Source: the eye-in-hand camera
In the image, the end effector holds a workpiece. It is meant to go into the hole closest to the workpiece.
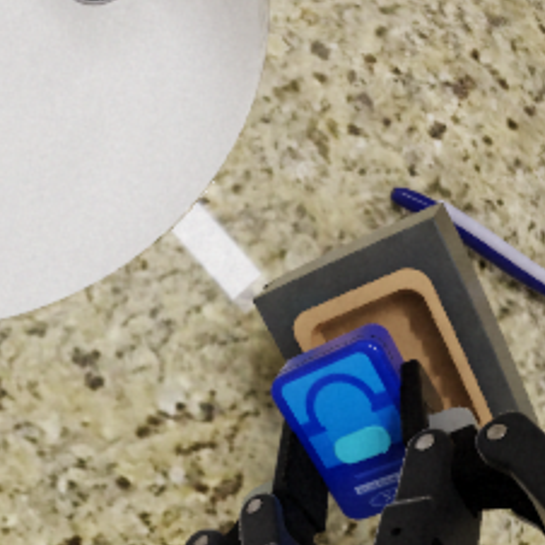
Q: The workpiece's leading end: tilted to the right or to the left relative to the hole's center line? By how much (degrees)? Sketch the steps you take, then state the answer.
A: Leading end at (369, 412)
10 mm back along its center line: (364, 426)
If it were straight, that would be at (362, 426)
The difference has a component of 1.4 px to the right
At about 3.17 px/mm, that's 1.4 / 3.17 = 0.4 mm
Its rear end leans asin(0.4 / 10) = 2° that way, so its leading end points to the left
Final answer: 2° left
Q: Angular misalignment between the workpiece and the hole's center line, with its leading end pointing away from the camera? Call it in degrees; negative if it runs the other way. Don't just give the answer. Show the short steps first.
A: If it were straight, the workpiece would be seen about 30° from end-on
It's seen about 28° from end-on
Its rear end leans 30 - 28 = 2° nearer to the camera, so its leading end points further from the camera
Final answer: 2
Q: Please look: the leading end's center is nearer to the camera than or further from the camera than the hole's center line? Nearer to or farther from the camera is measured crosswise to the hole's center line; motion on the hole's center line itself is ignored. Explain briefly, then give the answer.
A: Leading end at (369, 412), hole at (397, 384)
Gap along the axis ≈ 16.6 mm
Pushed straight in, it lands at (378, 390)
Its miss has a component of 13.3 px further from the camera
Scale that way ≈ 2.55 px/mm
Offset = 13.3 / 2.55 = 5.2 mm
Final answer: further
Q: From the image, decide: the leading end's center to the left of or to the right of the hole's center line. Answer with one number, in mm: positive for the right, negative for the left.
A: -5.1
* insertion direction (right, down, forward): [0.24, -0.43, 0.87]
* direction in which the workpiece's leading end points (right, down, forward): [0.19, -0.43, 0.88]
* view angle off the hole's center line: 27°
